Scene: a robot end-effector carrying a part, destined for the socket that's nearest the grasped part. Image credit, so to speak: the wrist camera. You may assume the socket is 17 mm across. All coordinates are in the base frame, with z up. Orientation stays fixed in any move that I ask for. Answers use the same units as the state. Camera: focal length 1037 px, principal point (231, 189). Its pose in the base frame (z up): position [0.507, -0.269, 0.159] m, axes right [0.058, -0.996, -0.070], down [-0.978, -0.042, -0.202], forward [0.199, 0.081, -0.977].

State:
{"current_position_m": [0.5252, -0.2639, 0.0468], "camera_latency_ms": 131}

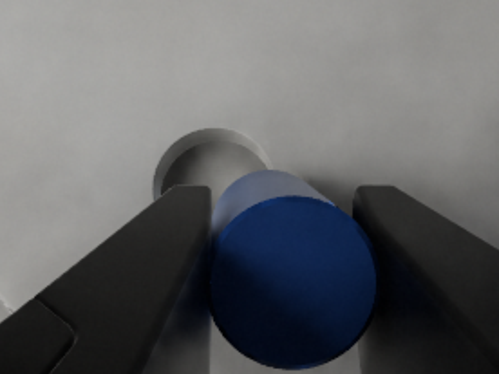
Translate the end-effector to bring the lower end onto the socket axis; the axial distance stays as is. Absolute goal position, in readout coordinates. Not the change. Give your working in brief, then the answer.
Now at [0.5252, -0.2639, 0.0468]
Move by [0.0062, 0.0084, 0.0000]
x: 0.5252 + 0.0062 = 0.5314
y: -0.2639 + 0.0084 = -0.2555
z: 0.0468 + 0.0000 = 0.0468
Answer: [0.5314, -0.2555, 0.0468]
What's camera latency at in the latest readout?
131 ms
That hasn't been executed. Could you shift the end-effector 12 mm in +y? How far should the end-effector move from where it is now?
[0.0000, 0.0120, 0.0000]
